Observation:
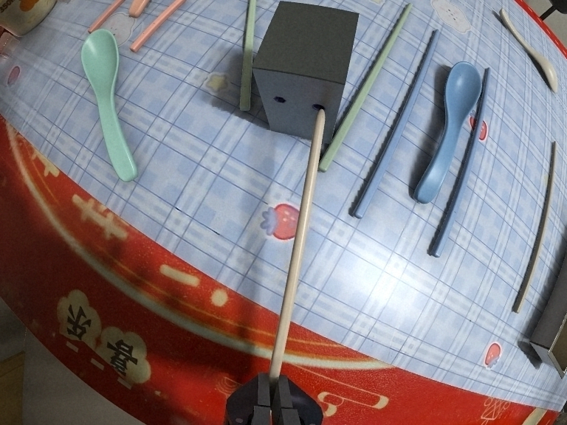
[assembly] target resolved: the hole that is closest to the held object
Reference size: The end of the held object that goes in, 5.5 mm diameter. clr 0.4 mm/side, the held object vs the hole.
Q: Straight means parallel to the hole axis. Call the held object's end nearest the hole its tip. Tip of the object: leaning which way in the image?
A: Left
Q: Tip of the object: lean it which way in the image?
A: Right
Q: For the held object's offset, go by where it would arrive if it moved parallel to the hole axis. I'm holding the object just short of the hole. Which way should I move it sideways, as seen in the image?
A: Left.
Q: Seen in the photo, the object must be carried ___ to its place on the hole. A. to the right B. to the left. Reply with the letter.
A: B
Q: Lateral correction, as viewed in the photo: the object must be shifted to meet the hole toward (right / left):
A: Left
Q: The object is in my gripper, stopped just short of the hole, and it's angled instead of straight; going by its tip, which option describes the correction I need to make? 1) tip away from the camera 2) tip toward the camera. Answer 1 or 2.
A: 1
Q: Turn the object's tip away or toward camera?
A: away
